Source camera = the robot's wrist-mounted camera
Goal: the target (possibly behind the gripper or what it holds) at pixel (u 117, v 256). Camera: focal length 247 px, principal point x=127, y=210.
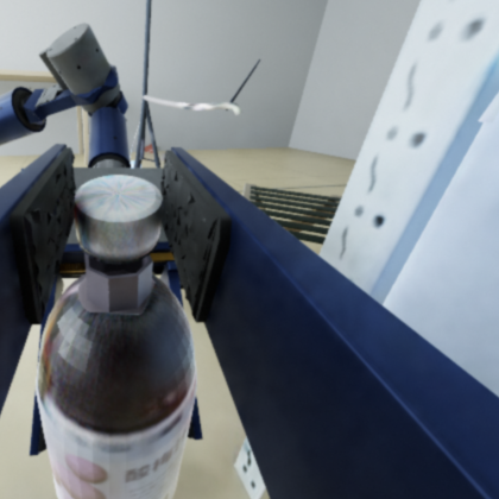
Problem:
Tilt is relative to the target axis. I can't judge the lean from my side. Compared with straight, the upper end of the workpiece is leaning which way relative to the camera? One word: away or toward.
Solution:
toward
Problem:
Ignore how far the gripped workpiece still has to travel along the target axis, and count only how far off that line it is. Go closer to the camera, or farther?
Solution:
Closer.
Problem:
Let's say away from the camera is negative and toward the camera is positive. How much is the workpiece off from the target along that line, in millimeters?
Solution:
-5.9 mm
